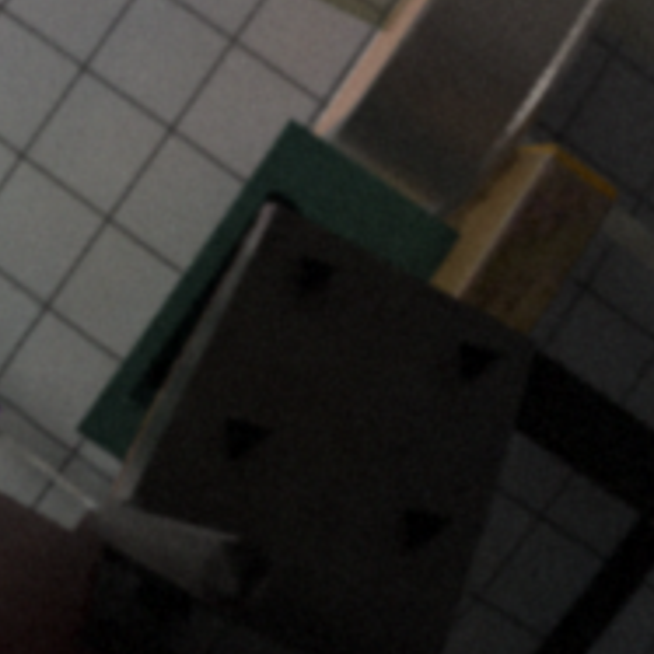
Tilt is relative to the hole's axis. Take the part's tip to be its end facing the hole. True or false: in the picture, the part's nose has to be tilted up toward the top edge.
False

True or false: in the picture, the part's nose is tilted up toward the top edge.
True

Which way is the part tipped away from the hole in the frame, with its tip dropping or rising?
rising

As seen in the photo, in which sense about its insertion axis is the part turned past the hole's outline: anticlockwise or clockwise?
anticlockwise

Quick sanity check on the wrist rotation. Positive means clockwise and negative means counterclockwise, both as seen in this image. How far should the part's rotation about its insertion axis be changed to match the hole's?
6°

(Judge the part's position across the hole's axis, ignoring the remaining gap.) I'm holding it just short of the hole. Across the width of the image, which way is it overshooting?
To the right.

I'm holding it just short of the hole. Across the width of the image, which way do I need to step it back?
To the left.
